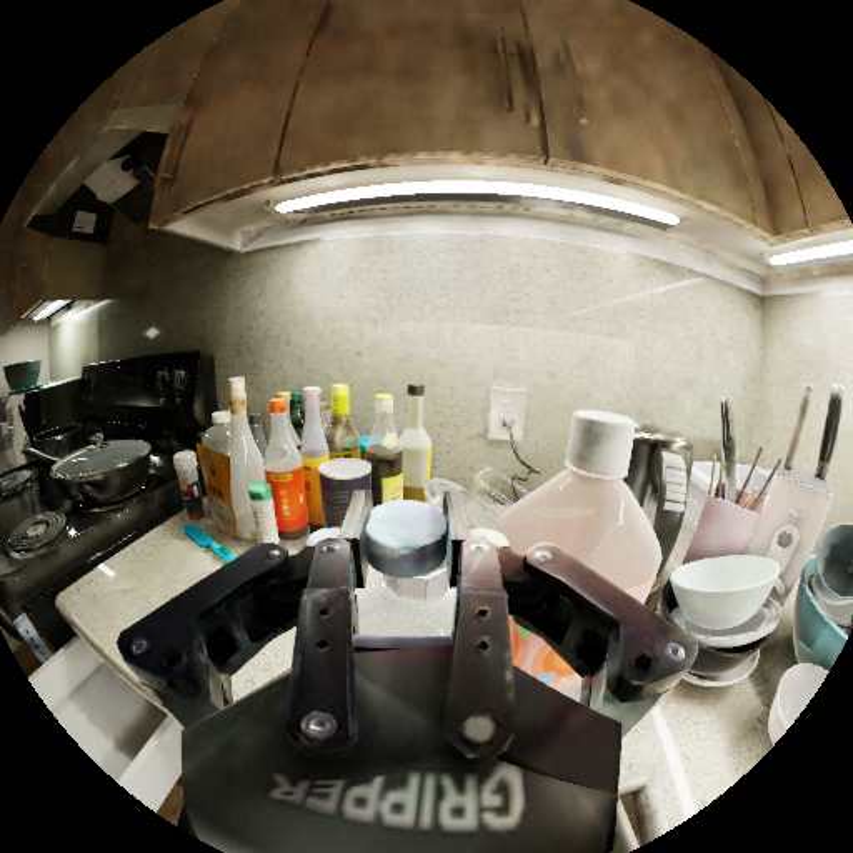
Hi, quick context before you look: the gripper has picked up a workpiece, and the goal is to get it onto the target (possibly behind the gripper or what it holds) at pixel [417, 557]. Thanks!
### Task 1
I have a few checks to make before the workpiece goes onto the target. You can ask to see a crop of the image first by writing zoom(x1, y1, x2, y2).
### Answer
zoom(330, 470, 500, 640)
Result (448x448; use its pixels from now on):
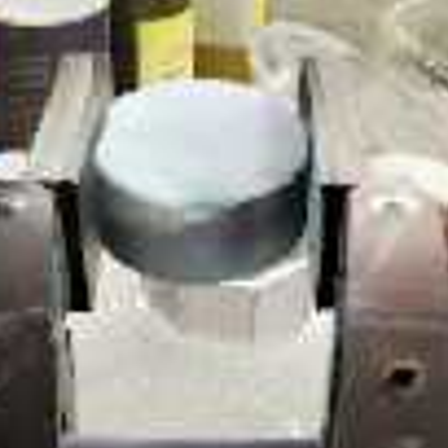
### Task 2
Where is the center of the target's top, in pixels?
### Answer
(231, 232)
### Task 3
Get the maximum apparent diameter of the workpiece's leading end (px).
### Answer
218
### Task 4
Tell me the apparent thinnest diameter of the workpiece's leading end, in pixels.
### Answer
138
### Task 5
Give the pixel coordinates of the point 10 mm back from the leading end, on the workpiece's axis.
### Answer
(198, 159)
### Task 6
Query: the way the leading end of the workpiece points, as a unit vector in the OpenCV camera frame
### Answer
[-0.03, 0.95, 0.31]
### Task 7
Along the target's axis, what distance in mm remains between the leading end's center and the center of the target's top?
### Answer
2 mm
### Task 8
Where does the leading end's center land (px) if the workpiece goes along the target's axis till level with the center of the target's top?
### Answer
(198, 223)
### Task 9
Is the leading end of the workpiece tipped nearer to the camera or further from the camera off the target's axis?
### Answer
Further
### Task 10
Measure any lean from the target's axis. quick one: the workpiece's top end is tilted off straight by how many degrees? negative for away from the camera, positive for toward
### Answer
+5°
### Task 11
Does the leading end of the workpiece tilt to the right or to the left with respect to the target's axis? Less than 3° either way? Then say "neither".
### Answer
neither
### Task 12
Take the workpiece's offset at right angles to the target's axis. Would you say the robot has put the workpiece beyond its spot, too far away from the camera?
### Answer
Yes
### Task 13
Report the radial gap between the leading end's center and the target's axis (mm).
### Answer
5
